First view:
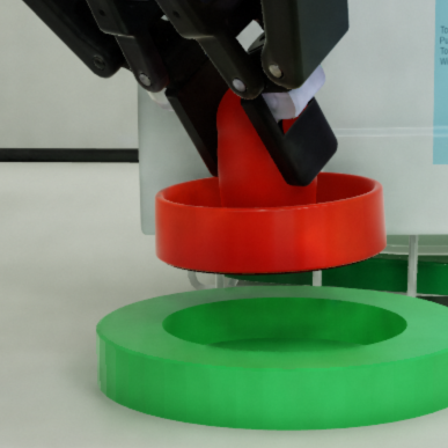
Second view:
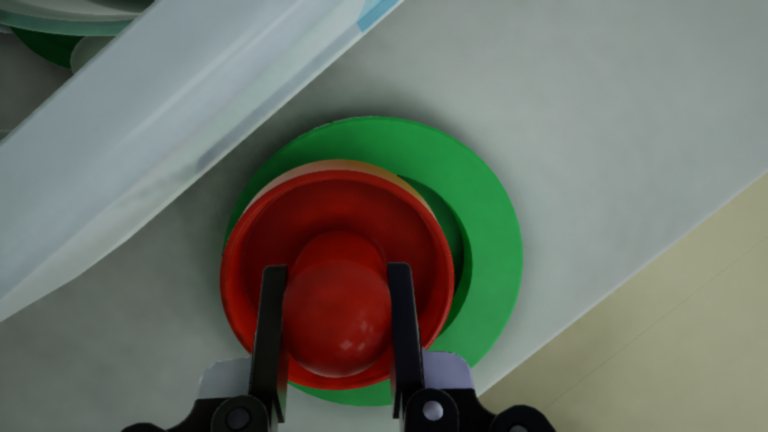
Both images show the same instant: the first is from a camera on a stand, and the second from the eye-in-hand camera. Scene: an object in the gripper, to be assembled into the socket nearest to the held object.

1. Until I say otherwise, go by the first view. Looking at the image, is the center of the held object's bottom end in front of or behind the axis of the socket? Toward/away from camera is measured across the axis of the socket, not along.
Behind
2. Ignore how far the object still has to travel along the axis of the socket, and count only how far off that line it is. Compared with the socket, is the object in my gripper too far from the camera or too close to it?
It's too far from the camera.
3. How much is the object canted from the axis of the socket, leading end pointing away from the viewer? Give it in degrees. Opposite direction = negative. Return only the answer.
1
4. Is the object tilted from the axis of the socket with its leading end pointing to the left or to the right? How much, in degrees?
2 deg right
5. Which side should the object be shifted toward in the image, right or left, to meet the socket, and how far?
Right, 4.3 mm
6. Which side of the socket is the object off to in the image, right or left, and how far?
Left, 4.3 mm
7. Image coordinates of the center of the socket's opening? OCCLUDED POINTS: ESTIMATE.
[283, 322]
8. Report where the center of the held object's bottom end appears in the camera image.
[270, 251]
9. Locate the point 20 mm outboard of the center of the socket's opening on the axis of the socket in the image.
[284, 260]
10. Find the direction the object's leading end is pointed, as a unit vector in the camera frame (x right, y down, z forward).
[0.06, 0.97, 0.23]
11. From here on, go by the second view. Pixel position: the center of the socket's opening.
[376, 270]
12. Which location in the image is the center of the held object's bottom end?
[339, 265]
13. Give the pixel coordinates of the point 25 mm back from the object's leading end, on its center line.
[338, 292]
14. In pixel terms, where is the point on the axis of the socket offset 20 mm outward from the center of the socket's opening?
[380, 287]
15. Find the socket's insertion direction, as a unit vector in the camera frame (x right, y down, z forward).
[-0.09, -0.20, 0.98]
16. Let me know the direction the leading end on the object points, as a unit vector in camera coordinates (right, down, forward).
[-0.07, -0.24, 0.97]
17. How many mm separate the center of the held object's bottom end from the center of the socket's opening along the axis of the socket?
19.9 mm
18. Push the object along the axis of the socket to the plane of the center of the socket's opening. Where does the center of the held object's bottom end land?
[339, 250]
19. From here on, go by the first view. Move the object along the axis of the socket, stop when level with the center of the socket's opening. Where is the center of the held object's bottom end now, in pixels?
[270, 311]
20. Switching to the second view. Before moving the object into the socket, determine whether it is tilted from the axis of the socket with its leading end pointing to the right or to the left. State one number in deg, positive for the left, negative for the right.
-1
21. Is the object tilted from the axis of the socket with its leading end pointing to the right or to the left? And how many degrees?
1 deg right
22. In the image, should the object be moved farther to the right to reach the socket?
Yes
